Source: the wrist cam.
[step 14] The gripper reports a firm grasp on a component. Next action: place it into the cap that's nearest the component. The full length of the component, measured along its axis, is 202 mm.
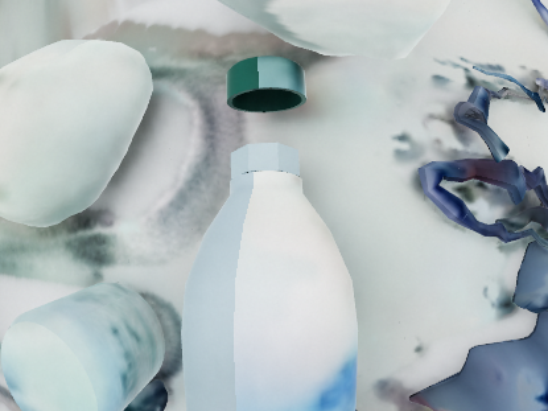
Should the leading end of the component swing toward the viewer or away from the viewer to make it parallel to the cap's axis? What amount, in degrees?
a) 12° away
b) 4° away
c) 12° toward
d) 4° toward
c
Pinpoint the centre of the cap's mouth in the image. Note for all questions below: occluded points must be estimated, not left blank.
(266, 101)
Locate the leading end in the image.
(265, 155)
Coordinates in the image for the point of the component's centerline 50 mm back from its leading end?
(268, 277)
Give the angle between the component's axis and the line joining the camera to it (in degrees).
68°
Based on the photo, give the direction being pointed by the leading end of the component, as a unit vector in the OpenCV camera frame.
[-0.02, -1.00, -0.02]
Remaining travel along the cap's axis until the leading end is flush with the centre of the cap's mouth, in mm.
25.3 mm
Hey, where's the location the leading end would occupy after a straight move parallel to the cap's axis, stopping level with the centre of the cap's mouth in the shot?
(262, 99)
